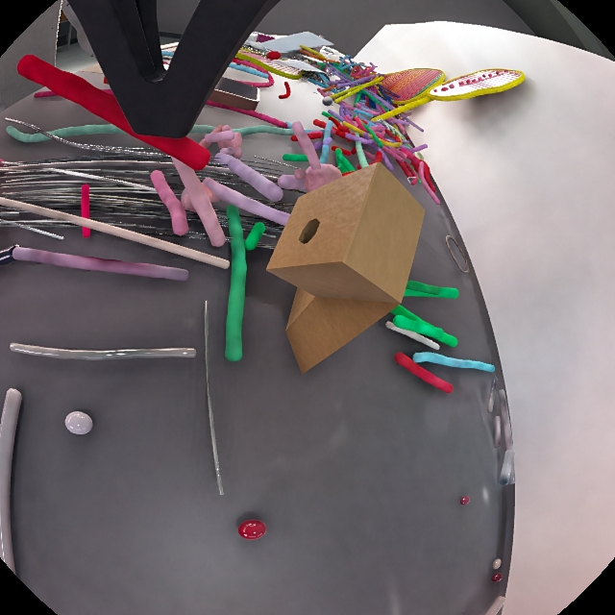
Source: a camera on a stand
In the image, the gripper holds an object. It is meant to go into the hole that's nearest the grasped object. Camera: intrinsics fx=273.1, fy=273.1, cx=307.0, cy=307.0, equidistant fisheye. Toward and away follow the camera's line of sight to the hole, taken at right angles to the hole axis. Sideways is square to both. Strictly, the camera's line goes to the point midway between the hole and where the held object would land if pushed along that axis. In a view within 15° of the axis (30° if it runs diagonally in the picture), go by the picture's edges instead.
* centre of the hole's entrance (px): [308, 231]
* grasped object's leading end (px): [207, 163]
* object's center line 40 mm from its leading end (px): [90, 94]
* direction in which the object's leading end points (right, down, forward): [0.71, 0.40, 0.58]
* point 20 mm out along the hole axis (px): [251, 194]
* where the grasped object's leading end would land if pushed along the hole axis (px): [309, 226]
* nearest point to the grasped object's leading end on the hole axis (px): [205, 167]
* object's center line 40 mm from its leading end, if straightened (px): [87, 103]
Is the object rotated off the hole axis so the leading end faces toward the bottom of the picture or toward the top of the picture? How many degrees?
down, 3.3 deg
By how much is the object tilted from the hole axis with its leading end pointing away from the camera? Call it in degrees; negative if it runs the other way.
2.6
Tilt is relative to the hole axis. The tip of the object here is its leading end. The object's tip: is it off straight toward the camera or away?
Away, by 2.6°.
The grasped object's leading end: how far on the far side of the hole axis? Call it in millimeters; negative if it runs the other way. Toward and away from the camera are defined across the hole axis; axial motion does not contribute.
1.6
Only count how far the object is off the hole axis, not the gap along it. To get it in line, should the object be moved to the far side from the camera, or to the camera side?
To the camera side, 1.6 mm.
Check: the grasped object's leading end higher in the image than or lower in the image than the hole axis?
higher
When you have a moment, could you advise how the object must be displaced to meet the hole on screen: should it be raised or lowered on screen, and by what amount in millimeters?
Lowered, 1.2 mm
